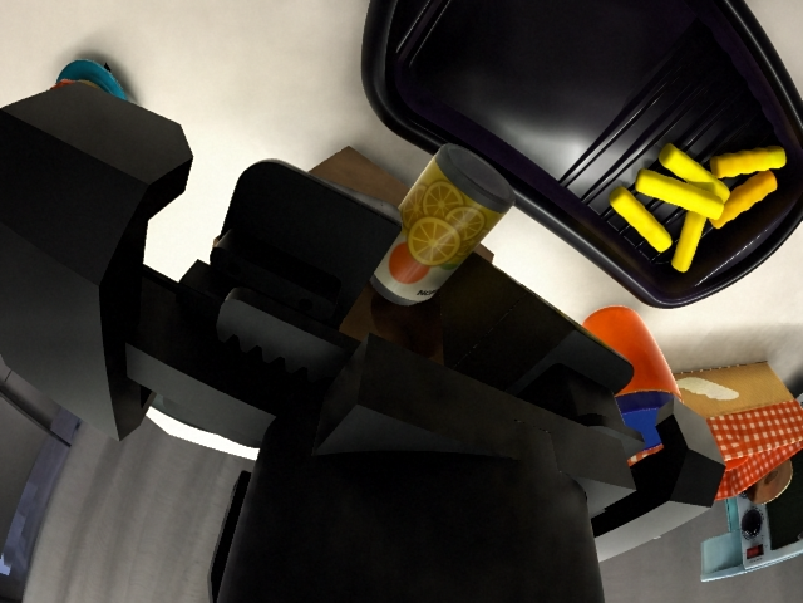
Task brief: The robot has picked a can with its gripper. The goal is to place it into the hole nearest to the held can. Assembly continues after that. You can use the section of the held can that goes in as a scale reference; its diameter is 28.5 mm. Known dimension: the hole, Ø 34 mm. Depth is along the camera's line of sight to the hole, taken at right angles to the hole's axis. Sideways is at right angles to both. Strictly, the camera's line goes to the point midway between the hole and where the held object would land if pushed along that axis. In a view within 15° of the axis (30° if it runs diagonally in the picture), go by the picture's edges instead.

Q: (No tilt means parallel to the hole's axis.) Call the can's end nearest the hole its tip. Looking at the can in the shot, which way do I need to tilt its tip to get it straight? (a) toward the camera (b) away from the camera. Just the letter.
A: b

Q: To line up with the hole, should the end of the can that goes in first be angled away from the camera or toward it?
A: away

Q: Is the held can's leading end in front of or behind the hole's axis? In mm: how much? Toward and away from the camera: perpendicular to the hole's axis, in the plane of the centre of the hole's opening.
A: 2 mm behind

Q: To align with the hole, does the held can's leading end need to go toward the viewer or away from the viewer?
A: toward
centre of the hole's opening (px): (410, 318)
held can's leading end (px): (394, 280)
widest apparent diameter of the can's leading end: 64 px
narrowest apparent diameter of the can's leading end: 39 px
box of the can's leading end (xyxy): [366, 256, 421, 306]
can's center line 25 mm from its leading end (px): (431, 234)
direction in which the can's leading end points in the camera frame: [-0.50, 0.59, 0.63]
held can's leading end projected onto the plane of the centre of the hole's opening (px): (386, 291)
